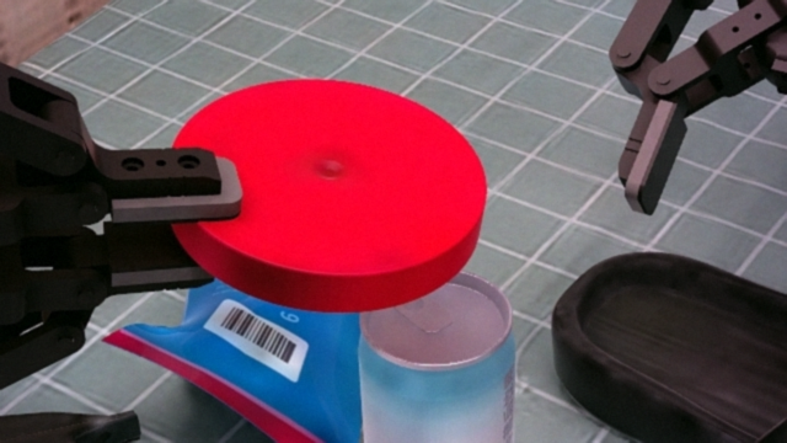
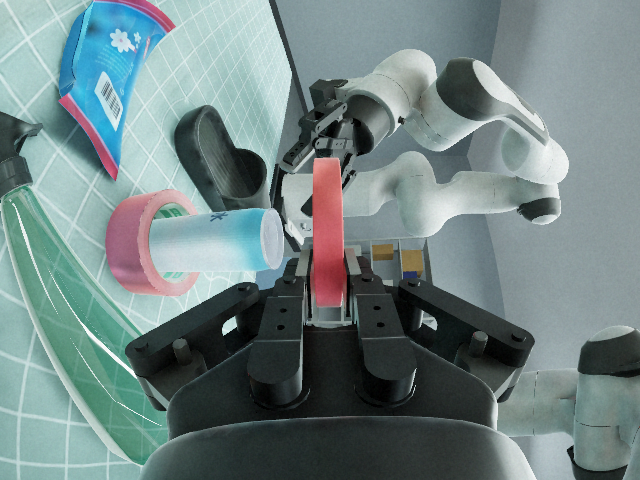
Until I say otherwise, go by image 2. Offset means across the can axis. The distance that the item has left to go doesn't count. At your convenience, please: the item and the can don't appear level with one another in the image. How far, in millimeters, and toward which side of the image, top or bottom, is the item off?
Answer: Toward the top, 2.5 mm
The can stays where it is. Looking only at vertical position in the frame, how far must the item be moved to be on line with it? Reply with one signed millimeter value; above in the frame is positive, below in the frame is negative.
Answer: -2.5 mm
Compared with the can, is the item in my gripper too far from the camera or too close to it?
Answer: It's too close to the camera.
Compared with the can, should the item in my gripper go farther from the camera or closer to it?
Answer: It should go farther from the camera.
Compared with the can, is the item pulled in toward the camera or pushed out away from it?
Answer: Pulled in
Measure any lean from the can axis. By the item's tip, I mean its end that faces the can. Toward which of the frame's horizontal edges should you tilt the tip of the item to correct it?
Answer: Toward the bottom edge
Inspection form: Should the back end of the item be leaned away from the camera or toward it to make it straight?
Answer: The back end should be leaned 8.7° toward the camera.
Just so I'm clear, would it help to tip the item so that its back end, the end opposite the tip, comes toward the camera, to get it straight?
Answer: Yes
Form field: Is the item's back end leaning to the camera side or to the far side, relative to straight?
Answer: The back end leans 8.7° to the far side.
